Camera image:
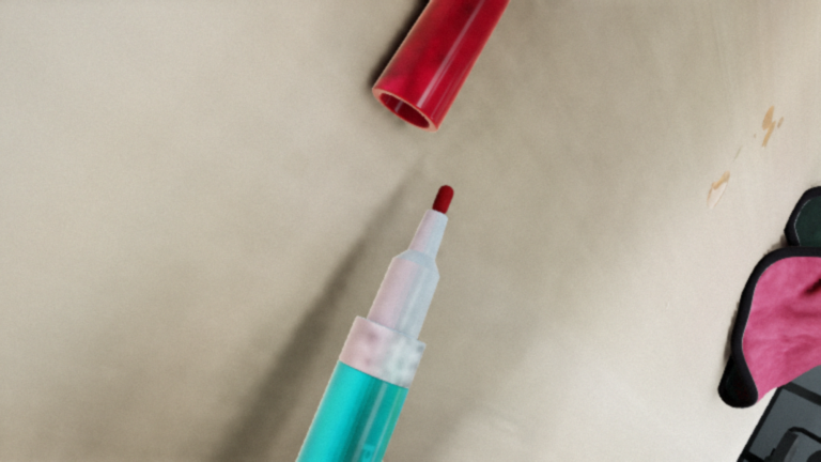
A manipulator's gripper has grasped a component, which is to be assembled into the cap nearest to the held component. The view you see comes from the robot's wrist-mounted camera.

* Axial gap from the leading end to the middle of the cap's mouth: 8.3 mm
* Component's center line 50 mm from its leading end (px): [362, 403]
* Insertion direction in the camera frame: [0.52, -0.86, 0.05]
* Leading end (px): [448, 186]
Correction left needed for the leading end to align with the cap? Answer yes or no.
Yes
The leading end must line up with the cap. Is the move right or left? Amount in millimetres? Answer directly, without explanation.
Left, 17.0 mm
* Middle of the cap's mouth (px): [404, 111]
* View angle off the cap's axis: 76°
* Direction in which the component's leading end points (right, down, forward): [0.37, -0.90, 0.22]
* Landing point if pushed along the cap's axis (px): [467, 155]
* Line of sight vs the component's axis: 71°
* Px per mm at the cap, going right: 4.6
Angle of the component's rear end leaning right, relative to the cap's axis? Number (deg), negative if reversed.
+8
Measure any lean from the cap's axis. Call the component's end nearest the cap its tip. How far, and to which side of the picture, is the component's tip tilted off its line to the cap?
8° to the left
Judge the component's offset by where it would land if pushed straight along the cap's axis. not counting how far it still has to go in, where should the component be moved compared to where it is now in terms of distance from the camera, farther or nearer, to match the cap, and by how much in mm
nearer, 3.6 mm
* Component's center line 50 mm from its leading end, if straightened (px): [333, 378]
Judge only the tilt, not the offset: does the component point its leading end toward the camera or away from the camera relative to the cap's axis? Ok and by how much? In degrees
Away, 11°
